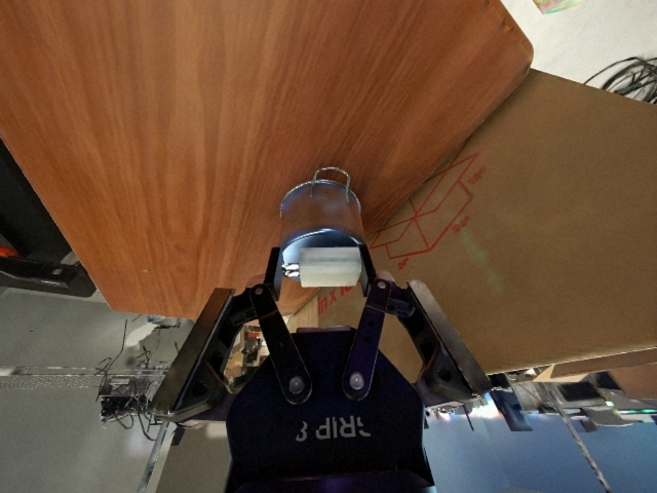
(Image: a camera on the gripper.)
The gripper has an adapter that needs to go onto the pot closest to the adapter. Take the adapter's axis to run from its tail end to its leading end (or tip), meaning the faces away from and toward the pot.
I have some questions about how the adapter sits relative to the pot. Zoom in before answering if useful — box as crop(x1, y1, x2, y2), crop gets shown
crop(240, 170, 420, 350)
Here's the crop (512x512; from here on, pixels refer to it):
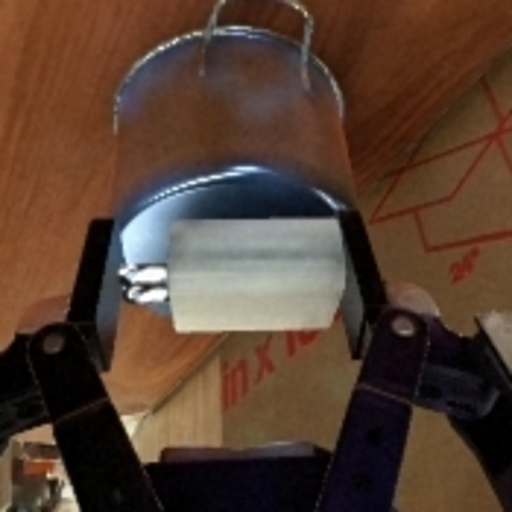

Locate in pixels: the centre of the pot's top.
(237, 264)

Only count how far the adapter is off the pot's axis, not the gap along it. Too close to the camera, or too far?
Too close.

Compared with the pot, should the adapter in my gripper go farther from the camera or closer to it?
It should go farther from the camera.

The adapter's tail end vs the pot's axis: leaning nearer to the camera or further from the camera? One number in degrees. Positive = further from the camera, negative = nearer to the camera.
+6.3

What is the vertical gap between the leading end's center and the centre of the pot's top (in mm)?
5

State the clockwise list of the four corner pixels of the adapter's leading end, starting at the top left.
(171, 215), (336, 213), (320, 266), (178, 268)

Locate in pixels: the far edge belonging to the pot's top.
(242, 327)

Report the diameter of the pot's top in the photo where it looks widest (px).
253

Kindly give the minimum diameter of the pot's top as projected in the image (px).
151

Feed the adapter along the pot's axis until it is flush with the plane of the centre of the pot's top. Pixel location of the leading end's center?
(251, 229)

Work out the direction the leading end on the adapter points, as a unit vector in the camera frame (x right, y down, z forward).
[-0.04, -0.83, 0.55]

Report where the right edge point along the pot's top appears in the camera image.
(364, 257)

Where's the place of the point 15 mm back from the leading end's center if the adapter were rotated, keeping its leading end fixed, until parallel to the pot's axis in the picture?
(254, 284)

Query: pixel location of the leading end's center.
(252, 243)
